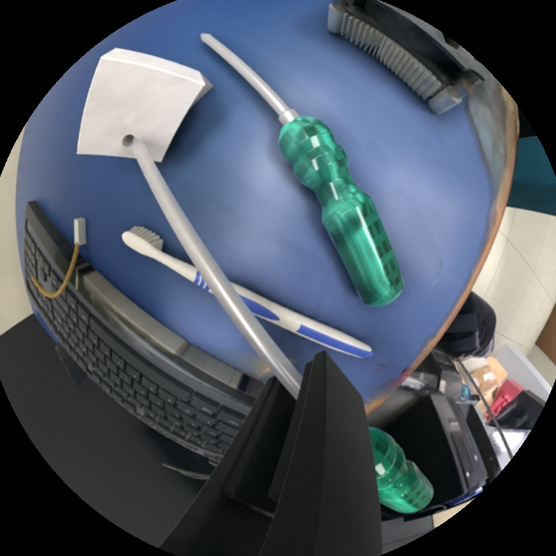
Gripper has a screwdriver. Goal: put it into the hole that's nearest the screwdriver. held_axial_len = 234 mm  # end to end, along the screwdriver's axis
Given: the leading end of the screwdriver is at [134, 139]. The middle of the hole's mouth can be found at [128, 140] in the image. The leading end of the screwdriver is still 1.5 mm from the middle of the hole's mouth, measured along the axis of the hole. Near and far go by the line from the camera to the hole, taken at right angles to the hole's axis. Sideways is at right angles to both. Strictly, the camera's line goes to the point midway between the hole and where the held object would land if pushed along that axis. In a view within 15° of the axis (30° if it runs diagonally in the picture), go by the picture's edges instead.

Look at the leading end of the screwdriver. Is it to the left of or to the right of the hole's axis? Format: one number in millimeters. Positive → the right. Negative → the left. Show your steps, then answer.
Leading end at [134, 139], hole at [128, 140]
Gap along the axis ≈ 1.5 mm
Pushed straight in, it lands at [134, 138]
Its miss has a component of 5.8 px to the right
Scale that way ≈ 1.95 px/mm
Offset = 5.8 / 1.95 = 3.0 mm
Answer: 3.0

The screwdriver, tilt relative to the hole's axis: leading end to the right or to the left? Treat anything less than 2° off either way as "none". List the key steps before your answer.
Leading end at [134, 139]
50 mm back along its center line: [172, 205]
If it were straight, that would be at [128, 220]
The difference has a component of 43.4 px to the right
At about 2.88 px/mm, that's 43.4 / 2.88 = 15.1 mm
Its rear end leans asin(15.1 / 50) = 18° that way, so its leading end points to the left
Answer: Left
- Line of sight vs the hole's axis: 31°
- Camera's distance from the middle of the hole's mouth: 11.2 cm
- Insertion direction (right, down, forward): [-0.36, -0.91, 0.22]
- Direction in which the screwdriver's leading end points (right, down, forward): [-0.61, -0.79, 0.06]
